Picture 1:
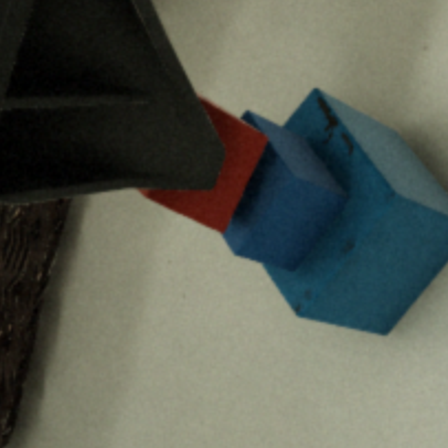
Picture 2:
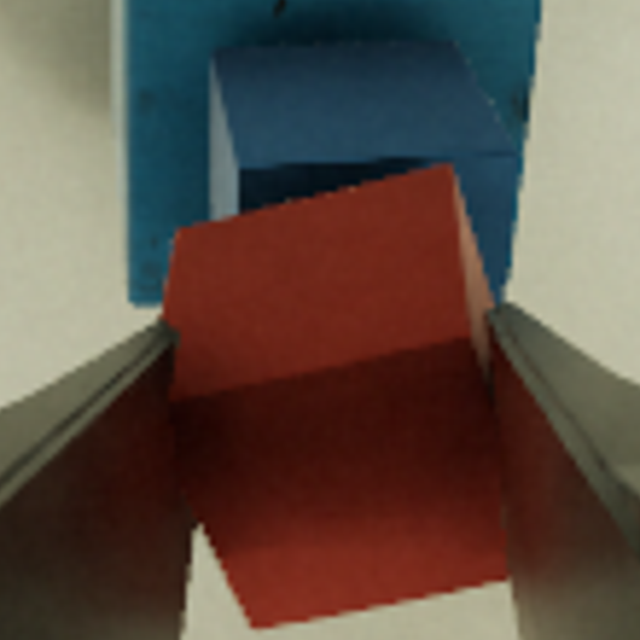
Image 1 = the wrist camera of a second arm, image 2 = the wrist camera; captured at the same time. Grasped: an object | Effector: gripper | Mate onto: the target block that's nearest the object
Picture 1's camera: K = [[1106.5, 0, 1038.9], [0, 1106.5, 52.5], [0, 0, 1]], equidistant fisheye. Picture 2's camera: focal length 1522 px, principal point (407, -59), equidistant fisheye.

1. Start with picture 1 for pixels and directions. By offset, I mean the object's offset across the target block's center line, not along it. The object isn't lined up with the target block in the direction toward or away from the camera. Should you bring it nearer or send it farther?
Nearer
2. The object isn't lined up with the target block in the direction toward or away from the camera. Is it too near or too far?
Too far
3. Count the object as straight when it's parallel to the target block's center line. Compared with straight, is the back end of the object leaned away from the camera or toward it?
Away from the camera
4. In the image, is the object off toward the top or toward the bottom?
Top
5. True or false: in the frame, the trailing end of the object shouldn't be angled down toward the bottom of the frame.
False
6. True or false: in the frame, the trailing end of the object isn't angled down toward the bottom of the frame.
True
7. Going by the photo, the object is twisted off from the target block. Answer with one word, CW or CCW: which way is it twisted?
CCW
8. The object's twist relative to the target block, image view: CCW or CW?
CCW
